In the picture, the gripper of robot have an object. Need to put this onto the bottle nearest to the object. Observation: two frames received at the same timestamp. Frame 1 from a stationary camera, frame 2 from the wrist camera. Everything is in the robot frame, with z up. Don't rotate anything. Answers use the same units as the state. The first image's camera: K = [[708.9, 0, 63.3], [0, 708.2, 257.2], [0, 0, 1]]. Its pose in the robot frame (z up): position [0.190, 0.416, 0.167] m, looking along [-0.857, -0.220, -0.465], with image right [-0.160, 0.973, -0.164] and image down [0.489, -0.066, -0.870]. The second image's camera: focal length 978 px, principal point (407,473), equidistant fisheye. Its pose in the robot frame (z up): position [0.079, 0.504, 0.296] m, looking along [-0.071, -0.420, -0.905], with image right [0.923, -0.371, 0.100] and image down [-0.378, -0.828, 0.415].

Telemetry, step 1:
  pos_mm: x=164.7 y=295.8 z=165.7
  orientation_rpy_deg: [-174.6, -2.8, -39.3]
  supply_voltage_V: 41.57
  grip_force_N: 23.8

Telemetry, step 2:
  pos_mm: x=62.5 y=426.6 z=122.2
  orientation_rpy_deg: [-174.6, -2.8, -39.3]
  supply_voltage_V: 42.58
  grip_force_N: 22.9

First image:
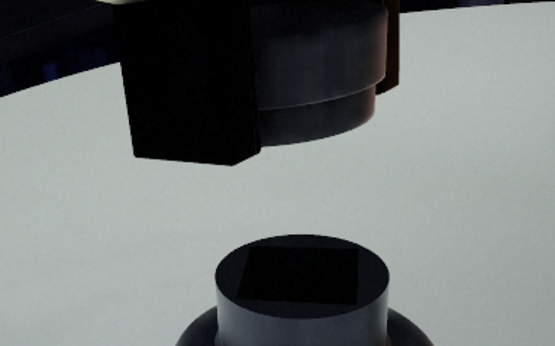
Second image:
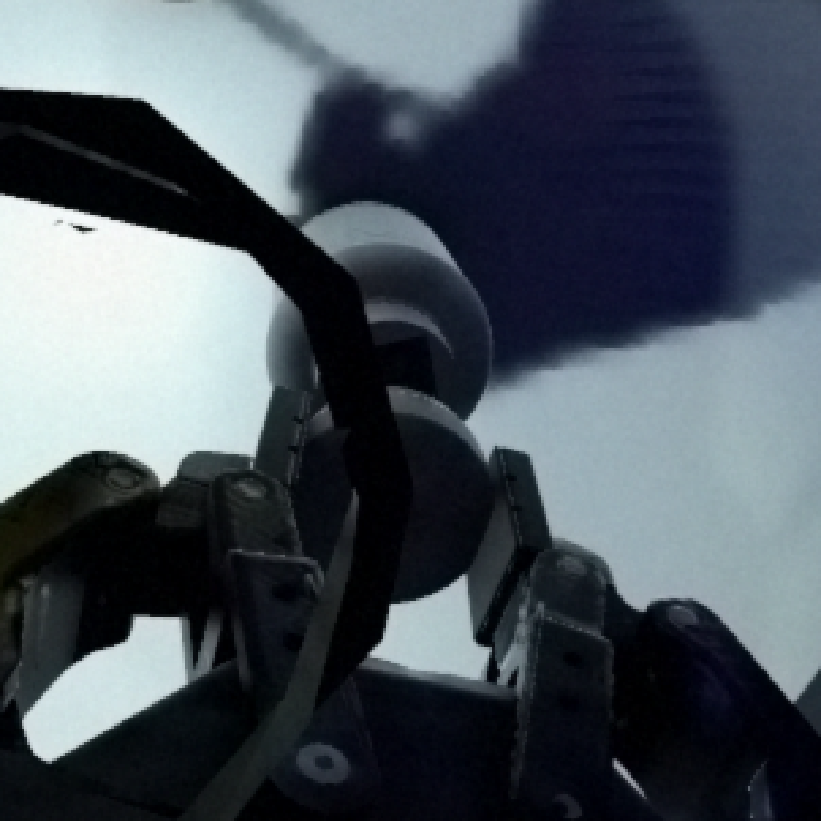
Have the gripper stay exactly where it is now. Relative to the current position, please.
x=0.0 y=0.0 z=0.0
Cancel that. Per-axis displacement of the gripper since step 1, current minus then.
x=-102.2 y=130.8 z=-43.5
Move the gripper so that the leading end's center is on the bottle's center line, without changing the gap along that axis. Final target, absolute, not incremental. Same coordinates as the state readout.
x=68.0 y=431.4 z=122.2
